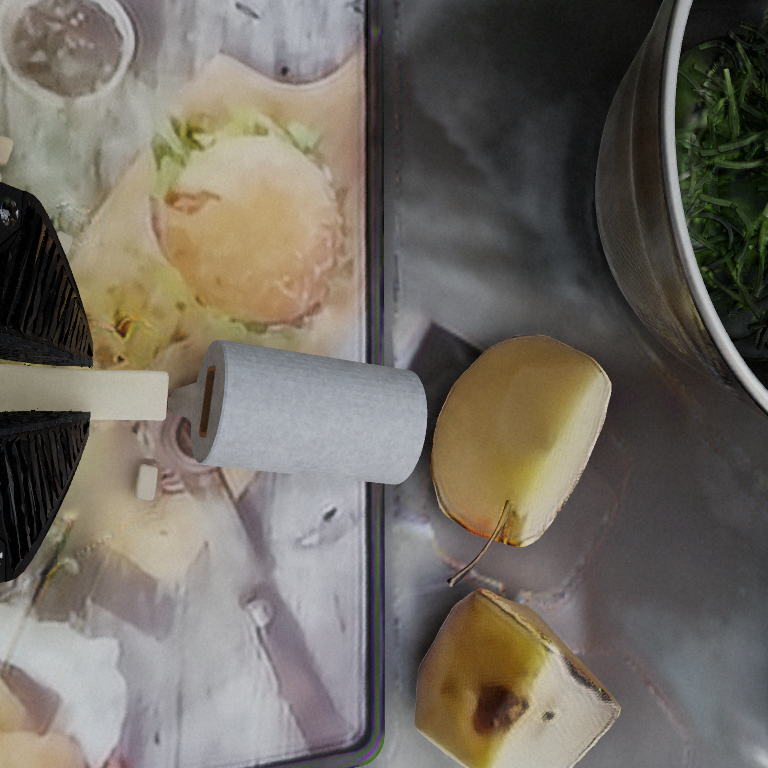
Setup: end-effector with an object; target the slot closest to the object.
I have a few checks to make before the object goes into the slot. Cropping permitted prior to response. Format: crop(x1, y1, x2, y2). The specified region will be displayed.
crop(0, 260, 340, 600)
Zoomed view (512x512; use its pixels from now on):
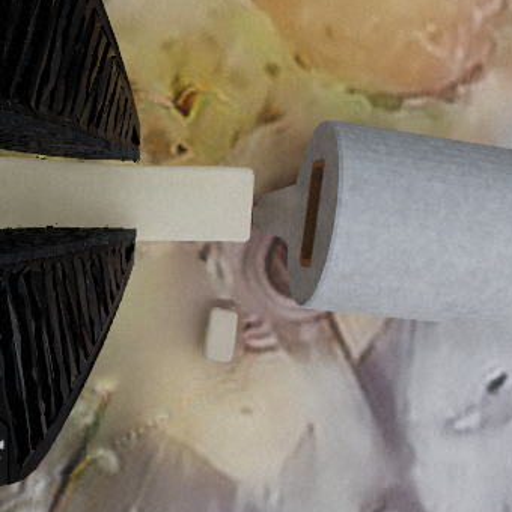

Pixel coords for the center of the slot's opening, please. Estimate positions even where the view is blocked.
(311, 212)

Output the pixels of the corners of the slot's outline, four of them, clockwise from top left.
(312, 167), (323, 166), (311, 260), (300, 258)

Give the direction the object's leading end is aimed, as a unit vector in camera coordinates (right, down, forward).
[0.92, 0.04, 0.38]

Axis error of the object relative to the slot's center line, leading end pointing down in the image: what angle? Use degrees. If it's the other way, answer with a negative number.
-5.6

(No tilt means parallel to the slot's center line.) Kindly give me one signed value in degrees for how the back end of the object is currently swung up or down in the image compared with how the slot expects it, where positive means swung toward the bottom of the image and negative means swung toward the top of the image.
+5.6°

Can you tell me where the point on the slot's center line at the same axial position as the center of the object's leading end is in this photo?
(254, 205)

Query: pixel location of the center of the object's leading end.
(252, 204)

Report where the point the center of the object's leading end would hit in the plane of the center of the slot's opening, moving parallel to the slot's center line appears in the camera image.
(309, 212)
